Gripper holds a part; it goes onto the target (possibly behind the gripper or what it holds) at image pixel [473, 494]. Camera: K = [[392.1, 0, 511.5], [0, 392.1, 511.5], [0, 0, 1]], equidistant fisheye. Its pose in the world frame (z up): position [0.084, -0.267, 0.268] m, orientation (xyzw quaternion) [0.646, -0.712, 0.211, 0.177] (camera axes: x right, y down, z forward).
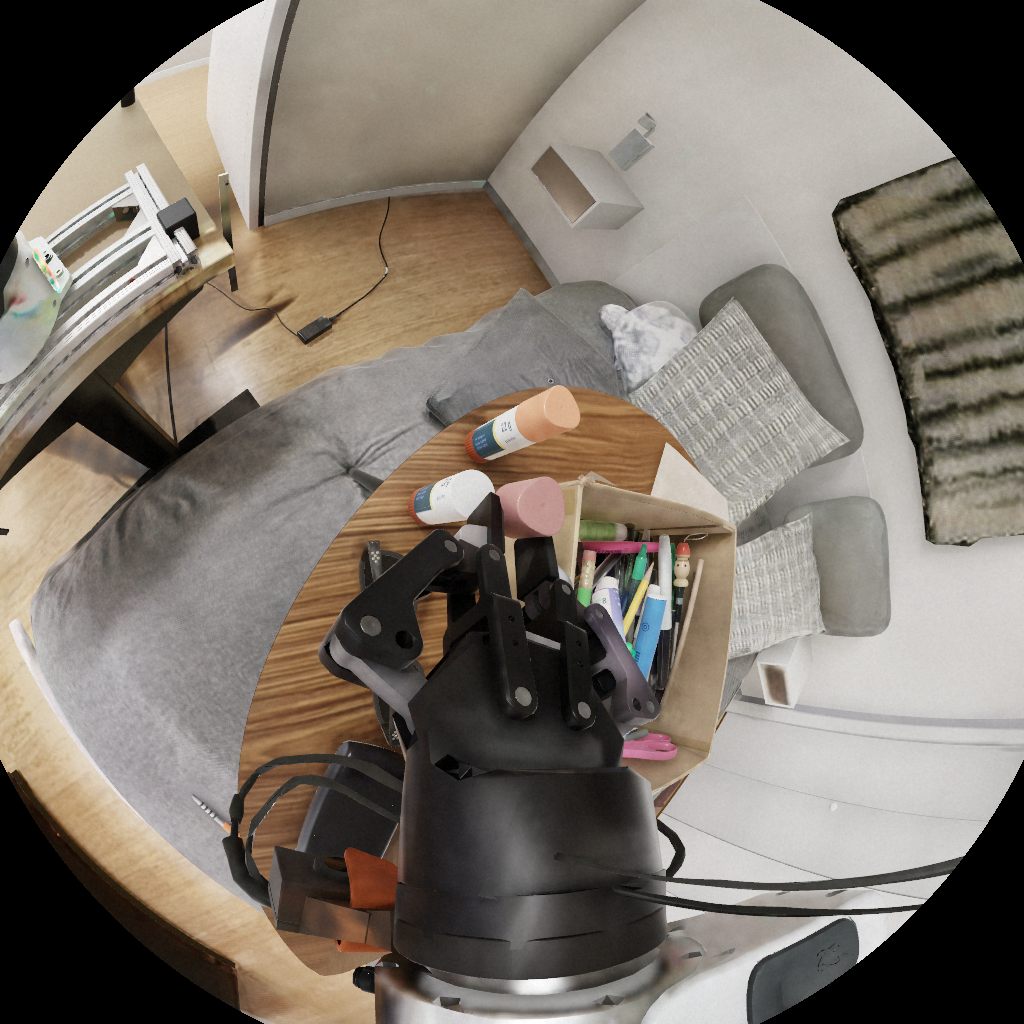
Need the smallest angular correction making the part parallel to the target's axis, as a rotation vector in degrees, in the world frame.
[0, 0, 0]
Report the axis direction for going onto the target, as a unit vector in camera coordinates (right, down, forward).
[-0.53, 0.07, 0.85]
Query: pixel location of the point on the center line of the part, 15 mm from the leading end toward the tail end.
(532, 508)
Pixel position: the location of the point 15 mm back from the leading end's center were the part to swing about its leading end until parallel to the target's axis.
(532, 508)
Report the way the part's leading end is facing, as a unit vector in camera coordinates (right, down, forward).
[-0.52, 0.08, 0.85]
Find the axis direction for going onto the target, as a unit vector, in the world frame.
[0.00, 0.00, -1.00]
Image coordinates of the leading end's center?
(515, 510)
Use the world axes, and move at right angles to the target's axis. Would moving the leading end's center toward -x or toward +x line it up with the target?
+x
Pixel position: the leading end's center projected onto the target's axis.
(496, 488)
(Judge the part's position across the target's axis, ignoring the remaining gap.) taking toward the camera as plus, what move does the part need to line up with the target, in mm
+8.1 mm
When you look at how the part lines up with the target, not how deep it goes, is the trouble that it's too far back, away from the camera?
Yes
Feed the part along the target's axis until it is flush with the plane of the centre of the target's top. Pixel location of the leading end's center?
(490, 514)
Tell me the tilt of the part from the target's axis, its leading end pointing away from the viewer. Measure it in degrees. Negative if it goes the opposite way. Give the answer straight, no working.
0
